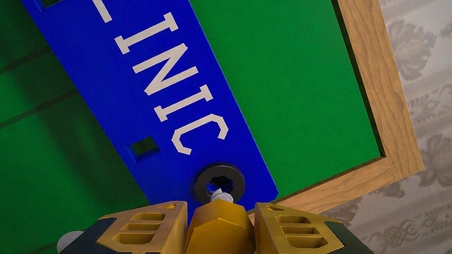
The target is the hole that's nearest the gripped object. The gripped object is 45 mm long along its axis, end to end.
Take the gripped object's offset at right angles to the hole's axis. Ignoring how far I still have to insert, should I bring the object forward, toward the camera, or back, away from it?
I should bring it back.

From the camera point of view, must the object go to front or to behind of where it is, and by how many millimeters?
To behind, 0.9 mm

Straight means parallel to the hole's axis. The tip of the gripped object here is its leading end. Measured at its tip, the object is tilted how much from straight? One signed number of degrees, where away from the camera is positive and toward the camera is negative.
+11°

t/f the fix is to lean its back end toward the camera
false

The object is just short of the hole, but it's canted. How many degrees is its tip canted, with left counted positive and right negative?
-5°

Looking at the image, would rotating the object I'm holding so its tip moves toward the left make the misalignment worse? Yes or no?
No
